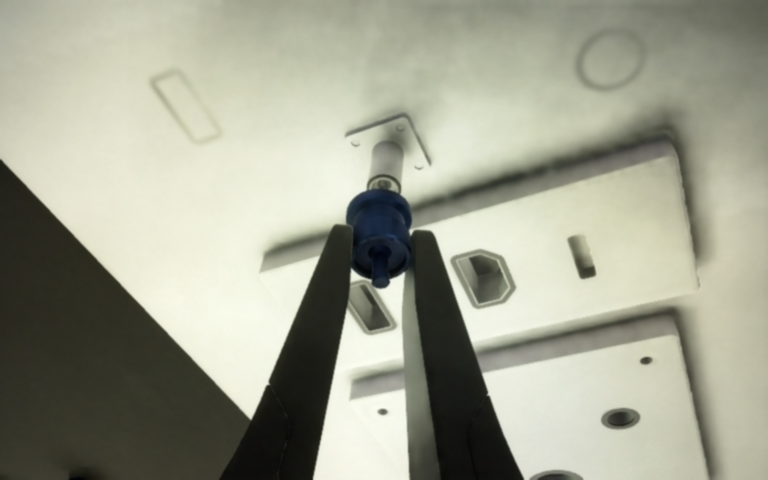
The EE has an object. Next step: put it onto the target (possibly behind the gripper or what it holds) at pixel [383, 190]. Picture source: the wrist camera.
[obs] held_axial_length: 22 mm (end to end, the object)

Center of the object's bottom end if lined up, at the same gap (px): (380, 224)
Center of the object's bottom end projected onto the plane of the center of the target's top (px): (382, 179)
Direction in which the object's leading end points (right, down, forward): [-0.02, -0.66, 0.75]
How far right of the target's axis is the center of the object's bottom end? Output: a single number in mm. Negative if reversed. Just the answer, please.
-0.5
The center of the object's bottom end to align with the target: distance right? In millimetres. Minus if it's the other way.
0.5
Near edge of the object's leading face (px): (381, 187)
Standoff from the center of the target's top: 12.7 mm
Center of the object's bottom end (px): (378, 213)
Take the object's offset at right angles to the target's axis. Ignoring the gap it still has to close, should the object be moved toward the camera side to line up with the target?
No
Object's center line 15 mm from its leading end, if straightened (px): (373, 259)
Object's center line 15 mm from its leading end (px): (380, 259)
